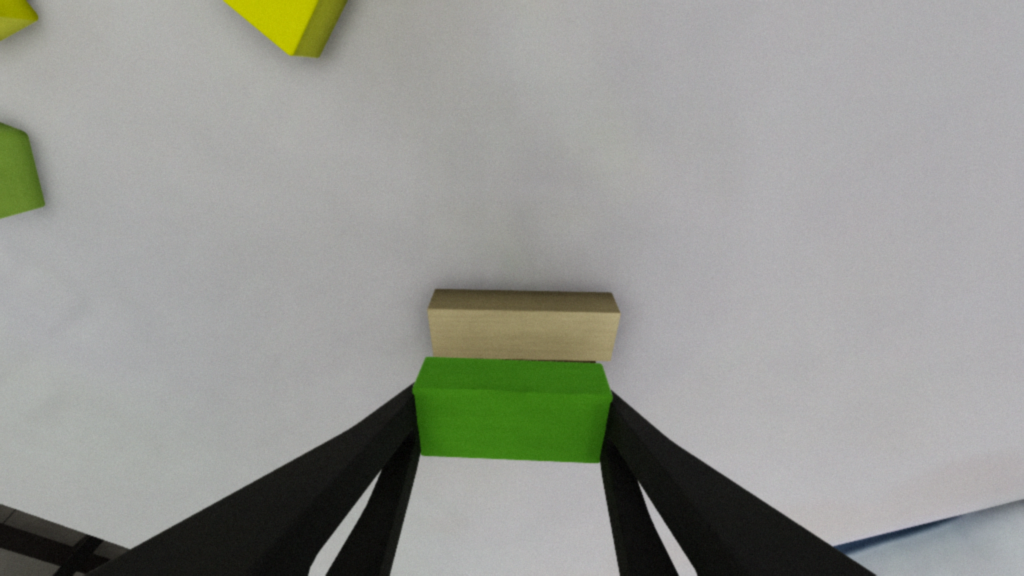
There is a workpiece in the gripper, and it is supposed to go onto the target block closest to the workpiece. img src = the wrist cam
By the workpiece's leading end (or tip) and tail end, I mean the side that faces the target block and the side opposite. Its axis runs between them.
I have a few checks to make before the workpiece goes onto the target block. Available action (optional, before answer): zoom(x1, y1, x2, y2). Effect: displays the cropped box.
zoom(340, 150, 730, 540)
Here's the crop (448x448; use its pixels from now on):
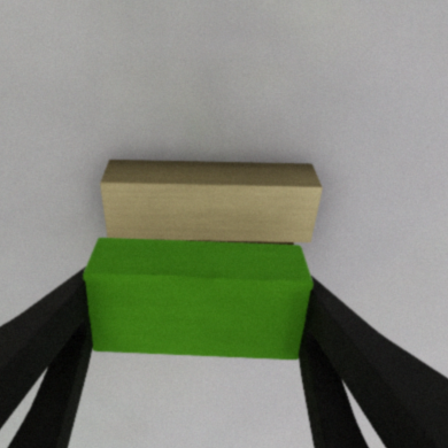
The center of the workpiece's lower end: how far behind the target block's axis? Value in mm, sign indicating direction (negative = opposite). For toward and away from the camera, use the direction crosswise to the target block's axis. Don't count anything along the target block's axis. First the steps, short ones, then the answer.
Leading end at [197, 279], target block at [210, 214]
Gap along the axis ≈ 25.8 mm
Pushed straight on, it lands at [199, 220]
Its miss has a component of 6.6 px away from the viewer
Scale that way ≈ 2.26 px/mm
Offset = 6.6 / 2.26 = 2.9 mm
Answer: 2.9
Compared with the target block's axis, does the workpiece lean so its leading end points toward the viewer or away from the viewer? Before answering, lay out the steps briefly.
If it were straight, the workpiece would be seen about 48° from end-on
It's seen about 42° from end-on
Its tail end leans 48 - 42 = 6° toward the viewer, so its leading end points away from the viewer
Answer: away
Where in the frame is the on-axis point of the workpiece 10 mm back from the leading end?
[196, 305]
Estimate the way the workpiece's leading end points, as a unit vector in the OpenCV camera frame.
[0.03, -0.43, 0.90]
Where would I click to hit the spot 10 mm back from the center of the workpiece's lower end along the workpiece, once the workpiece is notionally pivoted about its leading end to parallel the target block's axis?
[197, 308]
